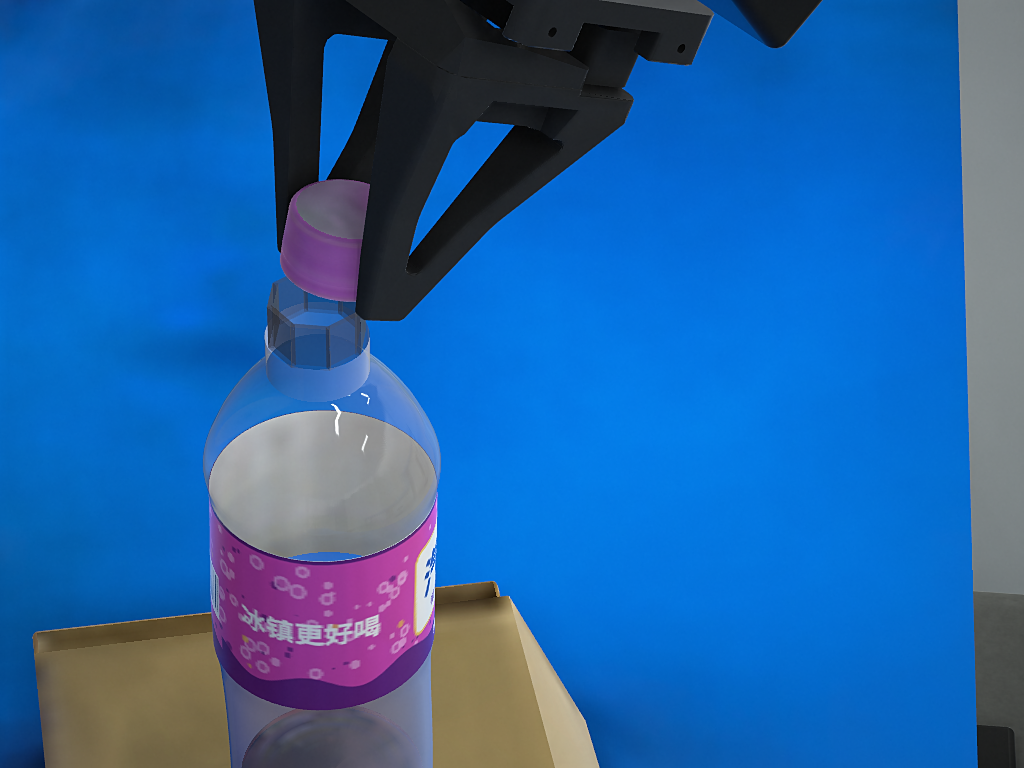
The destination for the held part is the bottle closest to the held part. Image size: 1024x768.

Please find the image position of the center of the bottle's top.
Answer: [316, 298]
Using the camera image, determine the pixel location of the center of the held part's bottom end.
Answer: [341, 267]
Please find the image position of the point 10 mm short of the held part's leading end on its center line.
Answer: [345, 233]
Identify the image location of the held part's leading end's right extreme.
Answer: [401, 273]
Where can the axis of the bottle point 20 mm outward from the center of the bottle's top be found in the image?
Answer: [314, 234]
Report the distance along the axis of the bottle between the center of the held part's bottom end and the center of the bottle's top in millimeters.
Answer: 6 mm
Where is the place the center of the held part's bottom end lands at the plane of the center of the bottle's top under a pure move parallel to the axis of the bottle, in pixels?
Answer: [341, 286]
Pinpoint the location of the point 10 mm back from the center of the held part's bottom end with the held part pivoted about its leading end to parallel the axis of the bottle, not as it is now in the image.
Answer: [340, 235]
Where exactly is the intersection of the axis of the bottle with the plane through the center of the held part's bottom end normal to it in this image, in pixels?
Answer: [315, 279]
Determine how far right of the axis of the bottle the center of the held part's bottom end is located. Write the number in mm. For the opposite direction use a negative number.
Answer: +6
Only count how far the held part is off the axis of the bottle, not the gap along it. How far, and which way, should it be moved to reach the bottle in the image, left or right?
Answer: 6 mm left
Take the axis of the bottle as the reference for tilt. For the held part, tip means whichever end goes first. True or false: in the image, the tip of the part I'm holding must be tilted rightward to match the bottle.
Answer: True
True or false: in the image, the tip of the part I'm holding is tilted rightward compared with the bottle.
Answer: False
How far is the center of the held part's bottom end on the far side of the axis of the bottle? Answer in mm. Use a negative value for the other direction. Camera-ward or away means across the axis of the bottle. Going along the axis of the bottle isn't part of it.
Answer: +4
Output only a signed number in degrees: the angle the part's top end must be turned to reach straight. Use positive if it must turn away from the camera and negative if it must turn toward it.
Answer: -5
